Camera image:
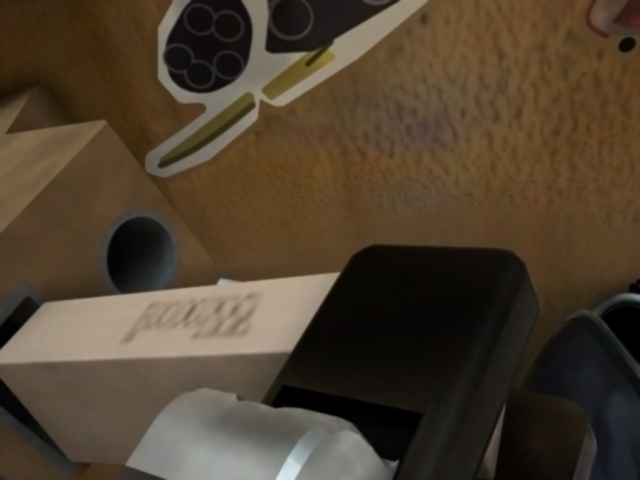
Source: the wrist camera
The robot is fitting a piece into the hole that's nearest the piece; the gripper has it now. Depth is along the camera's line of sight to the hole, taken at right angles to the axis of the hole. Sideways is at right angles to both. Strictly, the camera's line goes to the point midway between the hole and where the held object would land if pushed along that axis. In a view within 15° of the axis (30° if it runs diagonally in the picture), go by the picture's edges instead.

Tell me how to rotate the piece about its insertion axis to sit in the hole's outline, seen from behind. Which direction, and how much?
Counterclockwise, 8 degrees

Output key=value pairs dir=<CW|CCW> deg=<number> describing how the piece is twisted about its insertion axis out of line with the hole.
dir=CW deg=8

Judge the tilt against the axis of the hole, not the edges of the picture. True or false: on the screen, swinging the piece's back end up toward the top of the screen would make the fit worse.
True

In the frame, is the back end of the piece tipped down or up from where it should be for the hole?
up

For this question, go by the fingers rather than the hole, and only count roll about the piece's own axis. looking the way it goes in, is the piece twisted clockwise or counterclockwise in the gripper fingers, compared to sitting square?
clockwise

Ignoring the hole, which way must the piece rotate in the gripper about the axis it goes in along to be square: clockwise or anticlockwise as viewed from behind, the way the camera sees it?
anticlockwise

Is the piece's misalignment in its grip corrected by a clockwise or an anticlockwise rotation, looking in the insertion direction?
Anticlockwise

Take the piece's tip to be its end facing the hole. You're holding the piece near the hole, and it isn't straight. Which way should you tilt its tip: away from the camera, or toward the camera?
away
